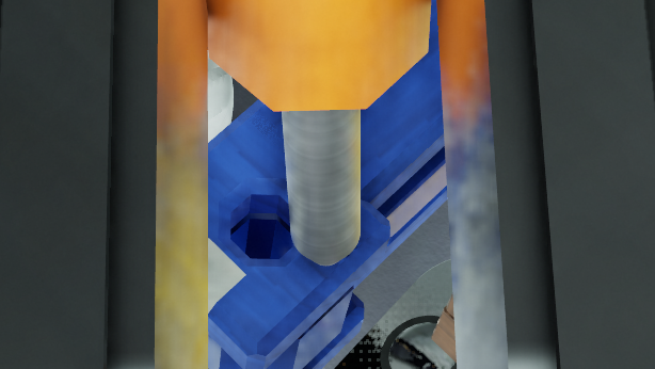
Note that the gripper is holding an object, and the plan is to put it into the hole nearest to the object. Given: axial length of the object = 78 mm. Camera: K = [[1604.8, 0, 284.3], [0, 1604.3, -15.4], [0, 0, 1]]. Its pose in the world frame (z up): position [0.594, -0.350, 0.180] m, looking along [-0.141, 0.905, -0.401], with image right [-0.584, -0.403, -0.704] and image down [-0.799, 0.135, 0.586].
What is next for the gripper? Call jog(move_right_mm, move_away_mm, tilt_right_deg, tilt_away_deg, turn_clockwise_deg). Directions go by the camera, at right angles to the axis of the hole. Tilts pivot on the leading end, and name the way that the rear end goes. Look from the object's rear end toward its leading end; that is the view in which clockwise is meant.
jog(-6.0, 5.0, 7, -4, 0)
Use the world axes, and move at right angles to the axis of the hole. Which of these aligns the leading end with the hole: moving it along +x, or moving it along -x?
+x
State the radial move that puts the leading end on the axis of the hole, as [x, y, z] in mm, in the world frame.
[6.8, 3.8, -0.8]
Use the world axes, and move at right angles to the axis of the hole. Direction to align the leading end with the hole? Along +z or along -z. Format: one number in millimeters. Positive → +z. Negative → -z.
-1
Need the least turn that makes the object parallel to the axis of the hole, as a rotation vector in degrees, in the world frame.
[1, 0, -8]
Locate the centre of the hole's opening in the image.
(265, 221)
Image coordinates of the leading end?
(326, 251)
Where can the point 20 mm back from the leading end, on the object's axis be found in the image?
(322, 136)
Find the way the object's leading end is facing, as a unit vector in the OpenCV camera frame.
[0.04, 0.58, 0.81]
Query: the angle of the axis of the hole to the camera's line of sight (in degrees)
23
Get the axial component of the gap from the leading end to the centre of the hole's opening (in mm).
8
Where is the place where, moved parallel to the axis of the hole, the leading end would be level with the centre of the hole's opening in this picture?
(318, 284)
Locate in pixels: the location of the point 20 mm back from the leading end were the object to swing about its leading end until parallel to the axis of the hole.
(350, 156)
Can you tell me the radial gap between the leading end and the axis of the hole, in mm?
8
